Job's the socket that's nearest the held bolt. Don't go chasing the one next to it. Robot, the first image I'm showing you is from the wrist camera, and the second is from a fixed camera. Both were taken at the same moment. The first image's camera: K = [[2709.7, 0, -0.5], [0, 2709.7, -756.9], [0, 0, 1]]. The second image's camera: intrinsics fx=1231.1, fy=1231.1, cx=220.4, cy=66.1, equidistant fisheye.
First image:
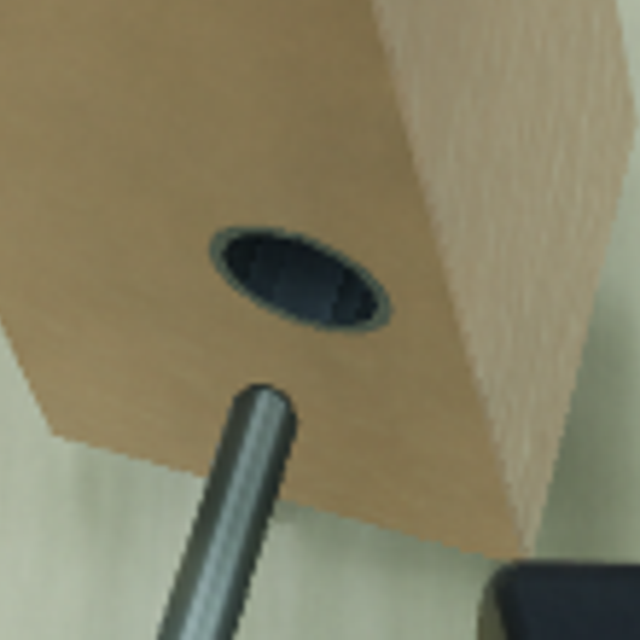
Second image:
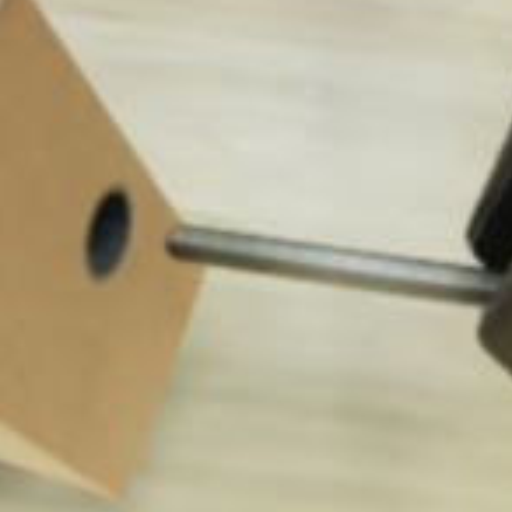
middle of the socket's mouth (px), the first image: x=299, y=280
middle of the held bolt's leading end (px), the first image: x=269, y=398
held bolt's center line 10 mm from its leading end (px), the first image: x=222, y=552
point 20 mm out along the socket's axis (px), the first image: x=199, y=589
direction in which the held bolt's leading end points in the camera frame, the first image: [0.35, -0.60, 0.72]
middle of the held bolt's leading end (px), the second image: x=171, y=240
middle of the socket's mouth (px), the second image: x=109, y=233
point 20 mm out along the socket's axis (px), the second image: x=266, y=269
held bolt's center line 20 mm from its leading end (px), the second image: x=334, y=266
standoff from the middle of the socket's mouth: 8 mm
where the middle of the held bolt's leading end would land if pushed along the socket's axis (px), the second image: x=110, y=226
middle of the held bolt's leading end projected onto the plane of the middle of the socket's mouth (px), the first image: x=308, y=279

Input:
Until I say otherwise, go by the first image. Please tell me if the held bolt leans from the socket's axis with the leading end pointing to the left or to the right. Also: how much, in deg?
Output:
1° left

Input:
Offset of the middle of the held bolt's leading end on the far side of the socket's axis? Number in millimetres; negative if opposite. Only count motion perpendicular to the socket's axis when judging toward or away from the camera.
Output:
-1

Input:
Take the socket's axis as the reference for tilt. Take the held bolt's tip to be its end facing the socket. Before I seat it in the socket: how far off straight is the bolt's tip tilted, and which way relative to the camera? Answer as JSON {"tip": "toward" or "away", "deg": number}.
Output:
{"tip": "away", "deg": 5}
